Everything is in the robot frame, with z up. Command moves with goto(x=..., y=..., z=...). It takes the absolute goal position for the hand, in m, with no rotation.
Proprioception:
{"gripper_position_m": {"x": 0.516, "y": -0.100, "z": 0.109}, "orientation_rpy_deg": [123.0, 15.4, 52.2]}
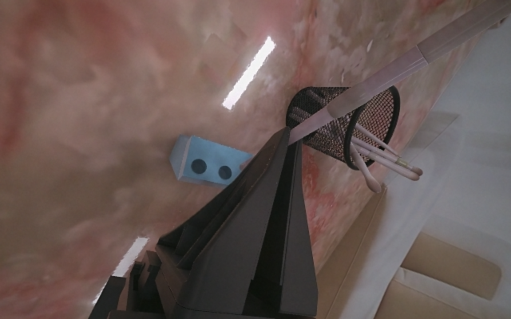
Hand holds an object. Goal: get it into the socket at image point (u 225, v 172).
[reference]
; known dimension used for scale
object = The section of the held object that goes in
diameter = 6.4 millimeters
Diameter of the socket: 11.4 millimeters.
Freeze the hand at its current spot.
goto(x=0.516, y=-0.100, z=0.109)
